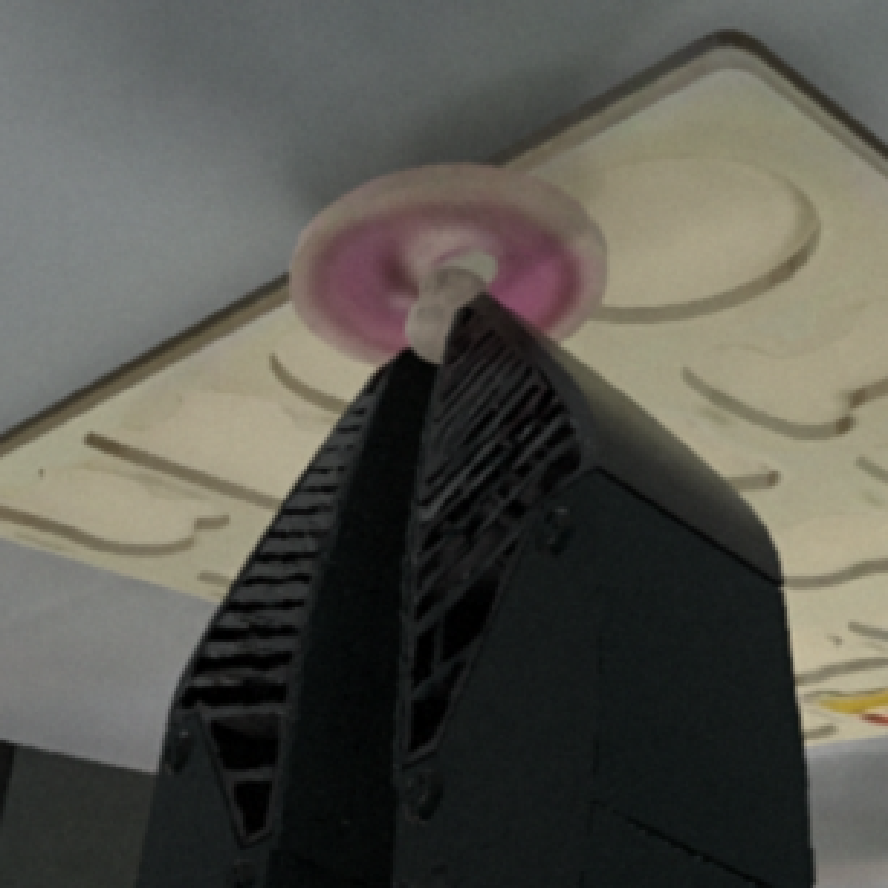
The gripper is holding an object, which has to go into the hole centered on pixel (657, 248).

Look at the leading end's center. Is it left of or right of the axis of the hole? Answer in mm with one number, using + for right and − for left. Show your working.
Leading end at x=443, y=269, hole at x=657, y=248
Gap along the axis ≈ 7.8 mm
Pushed straight in, it lands at x=447, y=220
Its miss has a component of 210.8 px left
Scale that way ≈ 7.27 px/mm
Offset = 210.8 / 7.27 = 29.0 mm
=> -29.0
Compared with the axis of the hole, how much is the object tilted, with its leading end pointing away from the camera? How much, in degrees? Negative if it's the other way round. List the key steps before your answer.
Leading end at x=443, y=269
10 mm back along its center line: x=438, y=330
If it were straight, that would be at x=439, y=334
The difference has a component of 4.4 px toward the camera
At about 3.72 px/mm, that's 4.4 / 3.72 = 1.2 mm
Its rear end leans asin(1.2 / 10) = 7° that way, so its leading end points away from the camera
=> 7
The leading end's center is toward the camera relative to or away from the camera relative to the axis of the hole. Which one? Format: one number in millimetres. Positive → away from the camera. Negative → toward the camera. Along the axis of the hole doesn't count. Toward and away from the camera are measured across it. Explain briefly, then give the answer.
Leading end at x=443, y=269, hole at x=657, y=248
Gap along the axis ≈ 7.8 mm
Pushed straight in, it lands at x=447, y=220
Its miss has a component of 24.8 px toward the camera
Scale that way ≈ 3.92 px/mm
Offset = 24.8 / 3.92 = 6.3 mm
=> -6.3
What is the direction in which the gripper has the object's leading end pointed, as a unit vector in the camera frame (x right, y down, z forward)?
[0.06, -0.80, 0.60]
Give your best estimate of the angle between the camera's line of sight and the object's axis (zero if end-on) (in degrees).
52°
